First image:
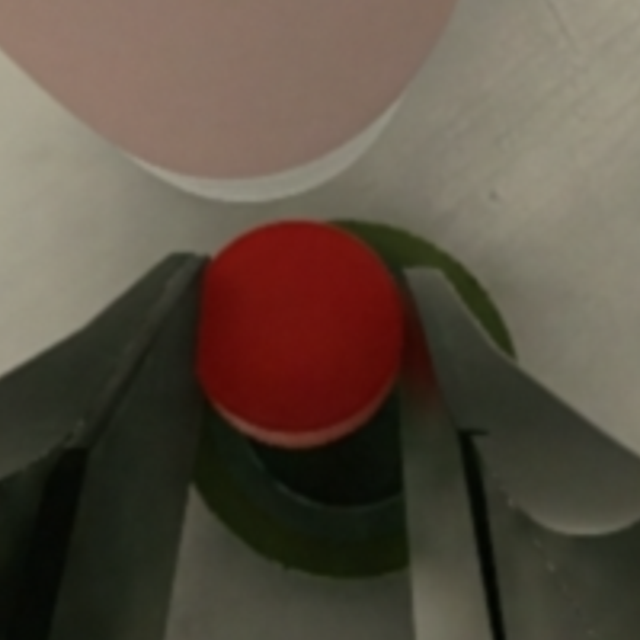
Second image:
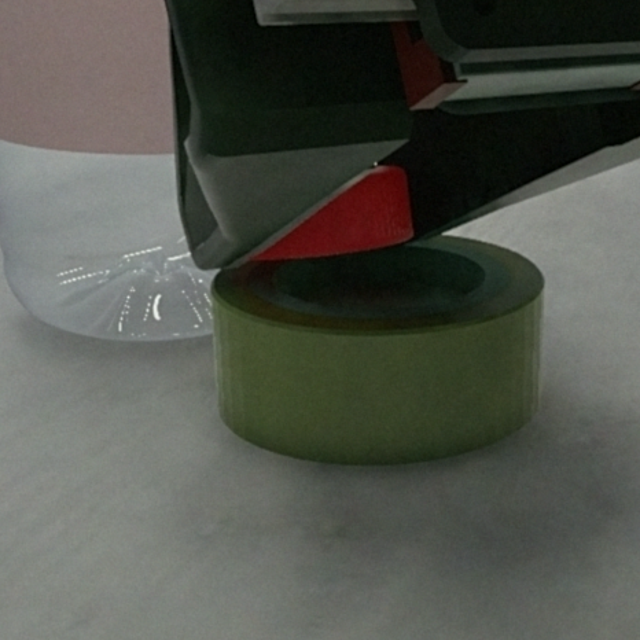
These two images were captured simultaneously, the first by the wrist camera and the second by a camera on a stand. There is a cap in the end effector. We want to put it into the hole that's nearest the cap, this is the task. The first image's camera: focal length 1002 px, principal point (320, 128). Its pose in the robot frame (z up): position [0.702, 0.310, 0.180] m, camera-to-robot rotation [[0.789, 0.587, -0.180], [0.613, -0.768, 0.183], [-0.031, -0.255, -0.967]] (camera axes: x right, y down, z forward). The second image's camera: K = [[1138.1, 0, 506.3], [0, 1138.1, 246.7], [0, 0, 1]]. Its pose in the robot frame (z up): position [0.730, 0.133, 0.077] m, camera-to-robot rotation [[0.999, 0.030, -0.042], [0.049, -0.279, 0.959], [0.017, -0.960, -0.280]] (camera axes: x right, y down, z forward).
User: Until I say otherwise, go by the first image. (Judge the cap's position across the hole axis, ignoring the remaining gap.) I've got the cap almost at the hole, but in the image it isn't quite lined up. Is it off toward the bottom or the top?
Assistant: top
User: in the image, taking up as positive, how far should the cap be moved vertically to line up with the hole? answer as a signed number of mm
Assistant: -7.8 mm
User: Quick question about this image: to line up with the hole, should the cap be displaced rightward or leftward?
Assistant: It should be displaced rightward.
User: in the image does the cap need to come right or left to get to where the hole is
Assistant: right
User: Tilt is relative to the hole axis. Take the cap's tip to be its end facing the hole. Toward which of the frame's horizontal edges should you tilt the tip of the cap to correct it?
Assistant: Toward the top edge
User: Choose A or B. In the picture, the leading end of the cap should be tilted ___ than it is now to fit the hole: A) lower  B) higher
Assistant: B
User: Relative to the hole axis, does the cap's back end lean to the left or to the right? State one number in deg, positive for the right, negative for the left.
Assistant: 0
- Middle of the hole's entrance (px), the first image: (346, 392)
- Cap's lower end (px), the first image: (297, 339)
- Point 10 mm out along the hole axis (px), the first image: (345, 392)
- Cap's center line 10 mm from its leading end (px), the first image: (294, 322)
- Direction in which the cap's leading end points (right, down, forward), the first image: [0.02, 0.43, 0.90]
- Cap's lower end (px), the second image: (317, 244)
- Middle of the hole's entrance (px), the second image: (380, 274)
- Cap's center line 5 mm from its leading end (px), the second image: (314, 214)
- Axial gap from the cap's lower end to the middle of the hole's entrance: 0.42 cm
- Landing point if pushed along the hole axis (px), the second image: (318, 269)
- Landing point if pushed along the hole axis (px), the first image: (299, 340)
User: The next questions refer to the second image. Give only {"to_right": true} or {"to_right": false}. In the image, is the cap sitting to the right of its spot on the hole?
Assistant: {"to_right": false}
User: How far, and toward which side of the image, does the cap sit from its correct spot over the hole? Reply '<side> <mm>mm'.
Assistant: left 10.0mm
